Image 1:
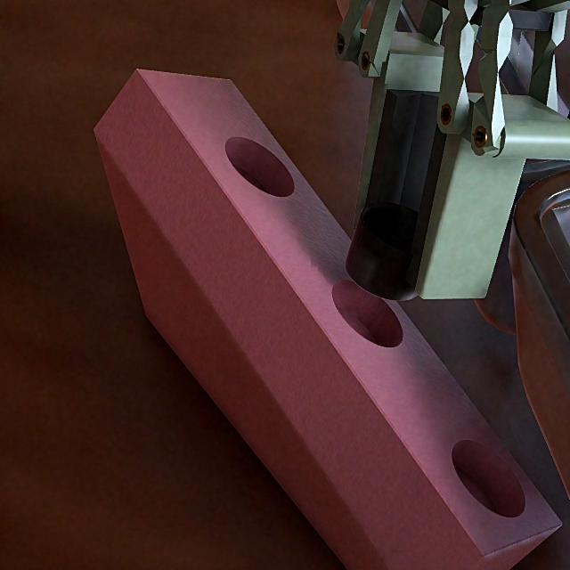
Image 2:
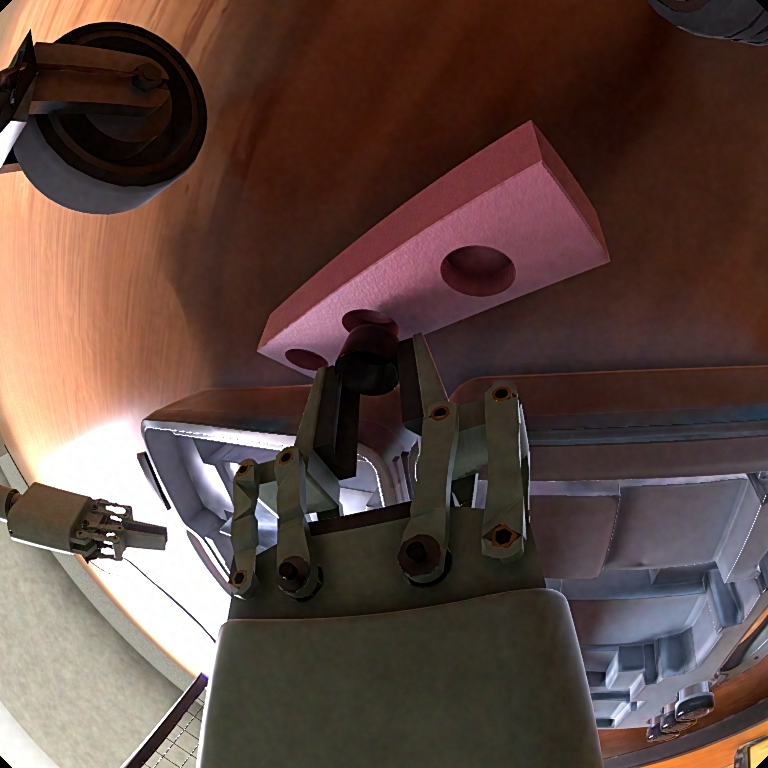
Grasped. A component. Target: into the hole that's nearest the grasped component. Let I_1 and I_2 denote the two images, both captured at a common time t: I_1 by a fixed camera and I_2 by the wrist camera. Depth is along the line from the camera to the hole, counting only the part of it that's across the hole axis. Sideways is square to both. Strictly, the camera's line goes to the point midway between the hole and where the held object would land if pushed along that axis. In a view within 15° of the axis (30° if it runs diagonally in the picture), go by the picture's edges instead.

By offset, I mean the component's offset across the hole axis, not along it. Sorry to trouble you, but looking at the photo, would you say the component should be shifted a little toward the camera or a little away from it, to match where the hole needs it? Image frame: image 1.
toward
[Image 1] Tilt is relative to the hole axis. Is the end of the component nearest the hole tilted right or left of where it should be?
right
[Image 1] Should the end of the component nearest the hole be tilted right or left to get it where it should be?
left
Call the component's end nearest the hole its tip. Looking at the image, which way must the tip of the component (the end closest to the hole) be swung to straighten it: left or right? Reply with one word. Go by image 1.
left
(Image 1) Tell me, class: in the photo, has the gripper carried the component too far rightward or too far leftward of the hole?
It has carried it too far leftward.
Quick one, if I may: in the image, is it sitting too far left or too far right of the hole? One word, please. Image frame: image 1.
left
